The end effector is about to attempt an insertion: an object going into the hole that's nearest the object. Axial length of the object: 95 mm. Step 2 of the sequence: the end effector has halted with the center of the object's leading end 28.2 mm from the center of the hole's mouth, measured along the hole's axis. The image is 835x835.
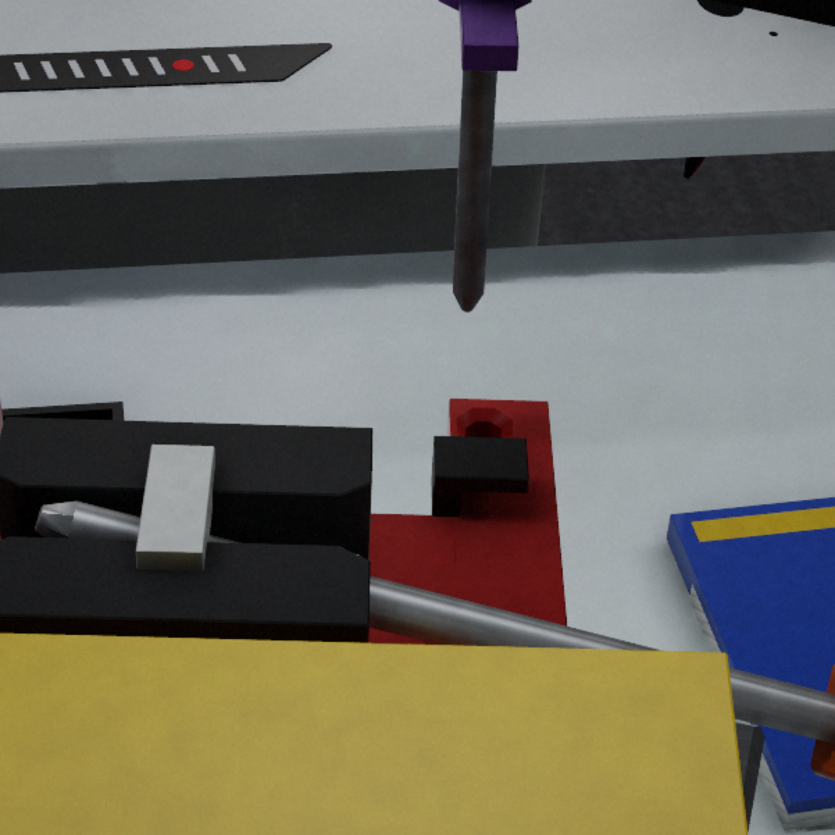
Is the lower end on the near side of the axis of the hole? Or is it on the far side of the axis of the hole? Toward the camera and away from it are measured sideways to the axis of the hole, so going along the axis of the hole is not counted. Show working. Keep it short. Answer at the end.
Lower end at (467, 309), hole at (484, 426)
Gap along the axis ≈ 28.2 mm
Pushed straight in, it lands at (458, 418)
Its miss has a component of 5.3 px to the far side
Scale that way ≈ 3.21 px/mm
Offset = 5.3 / 3.21 = 1.7 mm
Answer: far side
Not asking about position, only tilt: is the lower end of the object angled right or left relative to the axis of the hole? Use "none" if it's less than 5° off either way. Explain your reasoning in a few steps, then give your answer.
Lower end at (467, 309)
50 mm back along its center line: (479, 88)
If it were straight, that would be at (484, 88)
The difference has a component of 5.0 px left
At about 5.6 px/mm, that's 5.0 / 5.6 = 0.9 mm
Its top leans asin(0.9 / 50) = 1° that way, so its lower end points right
Answer: none
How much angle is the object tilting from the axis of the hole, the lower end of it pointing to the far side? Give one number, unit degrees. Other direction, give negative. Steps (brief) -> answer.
If it were straight, the object would be seen about 52° from end-on
It's seen about 52° from end-on
Its top leans 52 - 52 = 0°
Answer: 0
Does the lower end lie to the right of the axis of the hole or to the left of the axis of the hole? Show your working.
Lower end at (467, 309), hole at (484, 426)
Gap along the axis ≈ 28.2 mm
Pushed straight in, it lands at (458, 418)
Its miss has a component of 26.2 px left
Scale that way ≈ 4.9 px/mm
Offset = 26.2 / 4.9 = 5.3 mm
Answer: left
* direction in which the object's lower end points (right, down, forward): [-0.02, 0.76, 0.65]
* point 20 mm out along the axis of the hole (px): (491, 349)
